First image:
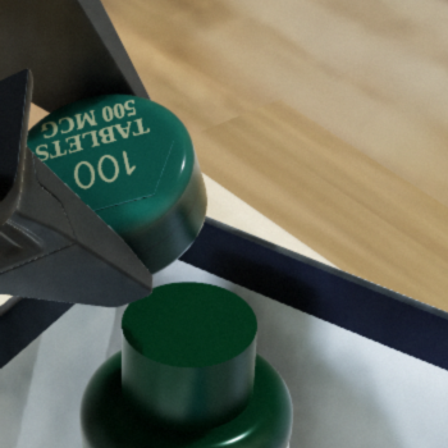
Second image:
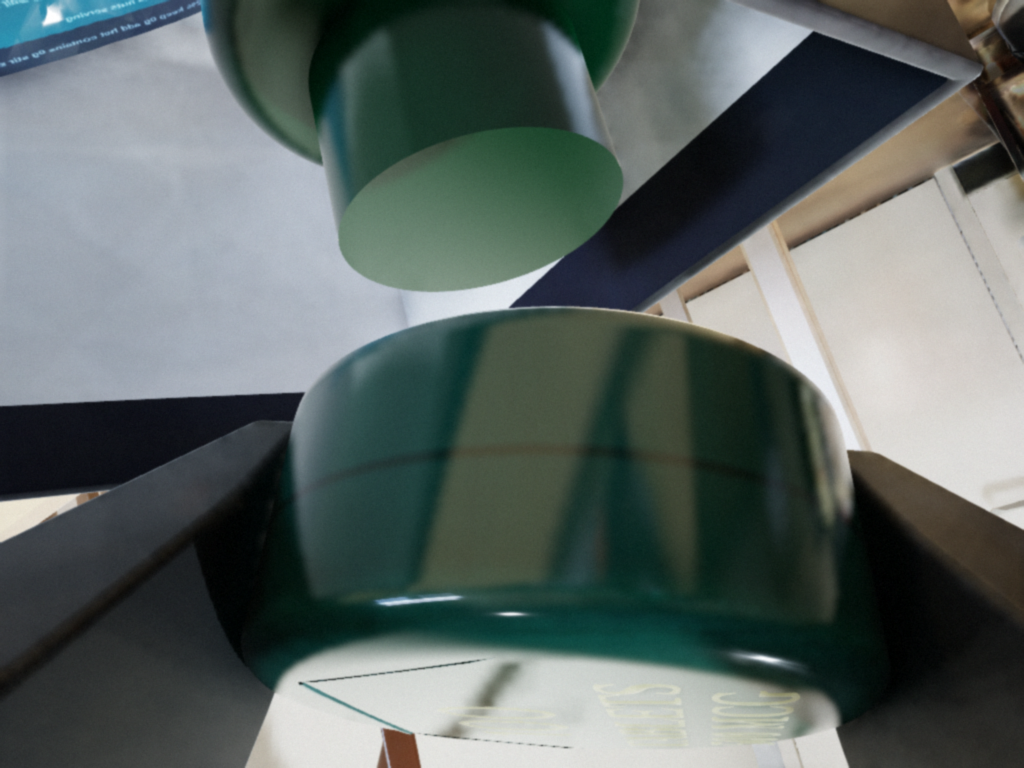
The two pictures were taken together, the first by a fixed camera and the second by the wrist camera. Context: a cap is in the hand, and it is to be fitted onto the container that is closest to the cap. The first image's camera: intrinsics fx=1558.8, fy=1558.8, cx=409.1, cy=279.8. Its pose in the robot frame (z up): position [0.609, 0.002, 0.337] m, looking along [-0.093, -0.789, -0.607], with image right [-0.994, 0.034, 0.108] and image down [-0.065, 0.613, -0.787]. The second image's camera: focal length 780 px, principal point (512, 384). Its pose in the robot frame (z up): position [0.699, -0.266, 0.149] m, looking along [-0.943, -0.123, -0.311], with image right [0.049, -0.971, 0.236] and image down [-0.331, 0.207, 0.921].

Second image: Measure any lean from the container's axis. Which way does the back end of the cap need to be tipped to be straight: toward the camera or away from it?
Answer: The back end needs to be tipped away from the camera.

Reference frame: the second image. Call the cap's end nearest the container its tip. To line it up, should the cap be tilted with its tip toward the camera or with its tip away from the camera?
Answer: Tilt it 15° with its tip toward the camera.

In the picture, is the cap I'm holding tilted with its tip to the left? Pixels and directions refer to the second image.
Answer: No

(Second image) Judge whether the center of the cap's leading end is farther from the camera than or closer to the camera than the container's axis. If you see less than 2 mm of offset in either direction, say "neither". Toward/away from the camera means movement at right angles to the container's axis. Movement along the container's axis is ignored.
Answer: closer
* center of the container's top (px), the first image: (189, 323)
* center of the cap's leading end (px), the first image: (118, 213)
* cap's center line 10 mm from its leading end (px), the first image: (106, 185)
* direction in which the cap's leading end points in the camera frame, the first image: [0.09, 0.57, 0.82]
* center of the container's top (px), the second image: (483, 222)
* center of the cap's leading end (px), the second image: (561, 458)
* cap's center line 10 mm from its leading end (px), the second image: (558, 589)
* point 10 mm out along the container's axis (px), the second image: (505, 305)
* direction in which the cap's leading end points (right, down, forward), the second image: [0.05, -0.85, 0.52]
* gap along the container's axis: 30.5 mm
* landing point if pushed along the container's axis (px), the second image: (472, 129)
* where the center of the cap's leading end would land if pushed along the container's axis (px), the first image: (118, 322)
